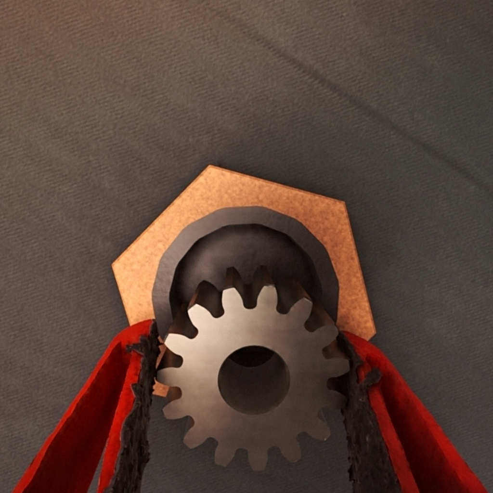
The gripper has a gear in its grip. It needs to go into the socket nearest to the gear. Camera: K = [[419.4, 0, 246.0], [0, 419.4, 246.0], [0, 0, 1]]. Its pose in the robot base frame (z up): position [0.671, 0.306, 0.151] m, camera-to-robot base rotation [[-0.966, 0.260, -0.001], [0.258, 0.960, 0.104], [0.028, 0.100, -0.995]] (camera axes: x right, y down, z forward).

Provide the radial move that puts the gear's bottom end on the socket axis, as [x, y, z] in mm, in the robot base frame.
[-1.6, -9.6, 0.0]

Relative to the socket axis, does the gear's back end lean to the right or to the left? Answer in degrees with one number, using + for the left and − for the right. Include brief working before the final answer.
Leading end at [250, 340]
20 mm back along its center line: [253, 369]
If it were straight, that would be at [253, 368]
The difference has a component of 0.7 px to the left
At about 4.39 px/mm, that's 0.7 / 4.39 = 0.2 mm
Its back end leans asin(0.2 / 20) = 1° that way, so its leading end points to the right
Answer: 1

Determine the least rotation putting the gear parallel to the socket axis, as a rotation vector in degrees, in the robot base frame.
[1, -1, 0]

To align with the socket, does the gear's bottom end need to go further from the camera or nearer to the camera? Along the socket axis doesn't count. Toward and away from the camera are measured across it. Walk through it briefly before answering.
Leading end at [250, 340], socket at [246, 299]
Gap along the axis ≈ 7.5 mm
Pushed straight in, it lands at [249, 332]
Its miss has a component of 32.6 px further from the camera
Scale that way ≈ 3.35 px/mm
Offset = 32.6 / 3.35 = 9.7 mm
Answer: Nearer

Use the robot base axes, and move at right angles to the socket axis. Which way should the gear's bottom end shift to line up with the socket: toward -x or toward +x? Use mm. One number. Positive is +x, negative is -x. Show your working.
Move to the right ≈ 0.2 mm, along [-0.99, 0.15, 0.00]
Move further from the camera ≈ -9.7 mm, along [0.15, 0.99, 0.00]
x: 0.2 × -0.99 + -9.7 × 0.15 = -1.7 mm
Answer: -1.7

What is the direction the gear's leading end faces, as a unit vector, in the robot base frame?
[-0.01, -0.01, -1.00]
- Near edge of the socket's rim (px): [237, 223]
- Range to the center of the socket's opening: 12.3 cm
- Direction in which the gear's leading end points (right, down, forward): [-0.02, -0.11, 0.99]
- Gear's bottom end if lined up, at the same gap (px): [247, 305]
